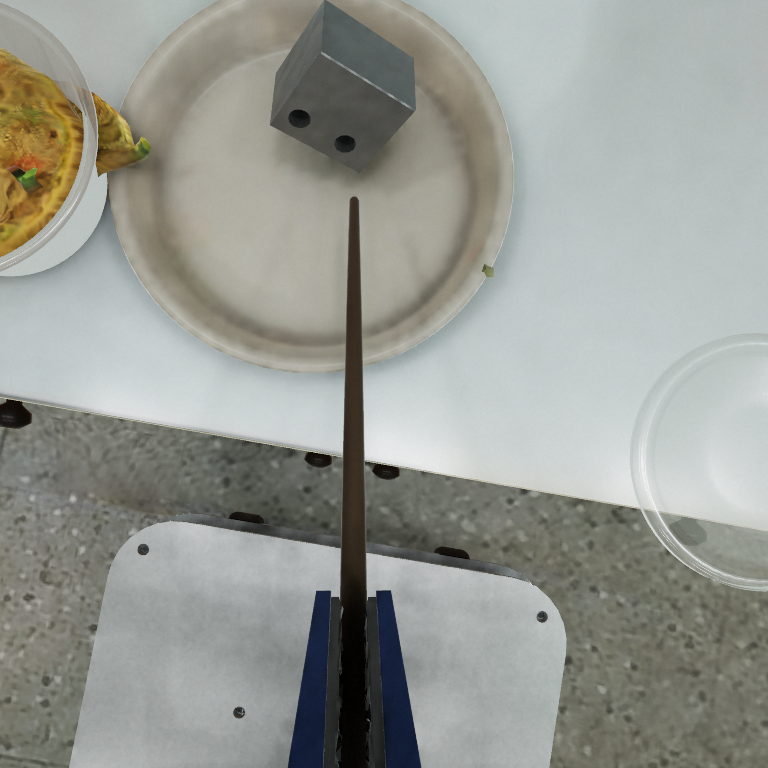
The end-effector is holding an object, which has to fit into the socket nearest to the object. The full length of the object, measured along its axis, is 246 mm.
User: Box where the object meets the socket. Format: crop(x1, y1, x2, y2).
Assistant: crop(280, 90, 460, 270)
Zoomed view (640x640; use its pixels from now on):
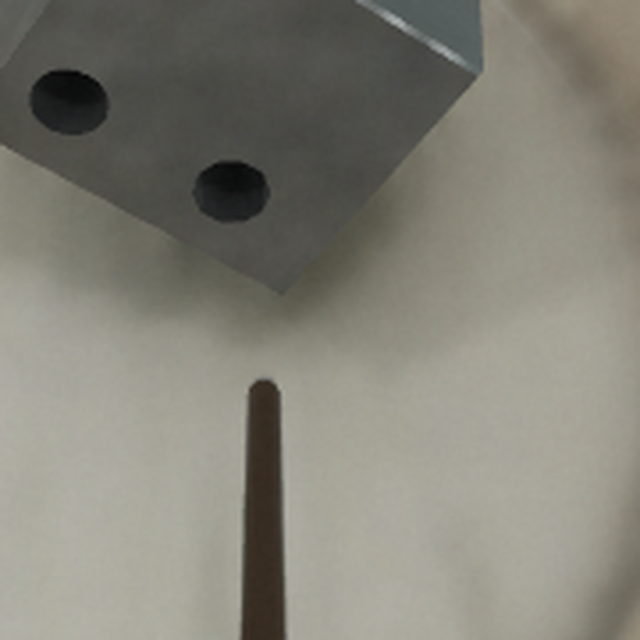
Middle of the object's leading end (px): [264, 386]
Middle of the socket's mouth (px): [231, 192]
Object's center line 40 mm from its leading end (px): [263, 618]
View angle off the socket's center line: 41 degrees
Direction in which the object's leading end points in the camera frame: [-0.02, -0.79, 0.61]
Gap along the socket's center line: 32.5 mm
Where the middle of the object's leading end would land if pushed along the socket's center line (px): [268, 196]

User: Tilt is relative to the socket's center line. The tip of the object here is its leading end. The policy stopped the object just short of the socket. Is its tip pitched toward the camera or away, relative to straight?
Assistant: Its tip is pitched away from the camera.

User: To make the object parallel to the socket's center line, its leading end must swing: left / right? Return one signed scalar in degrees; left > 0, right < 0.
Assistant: -1

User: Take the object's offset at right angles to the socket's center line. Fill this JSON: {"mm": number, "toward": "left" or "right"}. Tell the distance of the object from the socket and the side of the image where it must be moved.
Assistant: {"mm": 4.7, "toward": "left"}

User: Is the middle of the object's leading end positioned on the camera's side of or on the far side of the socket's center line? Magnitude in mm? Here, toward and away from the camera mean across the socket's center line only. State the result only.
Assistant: Far side, 0.3 mm
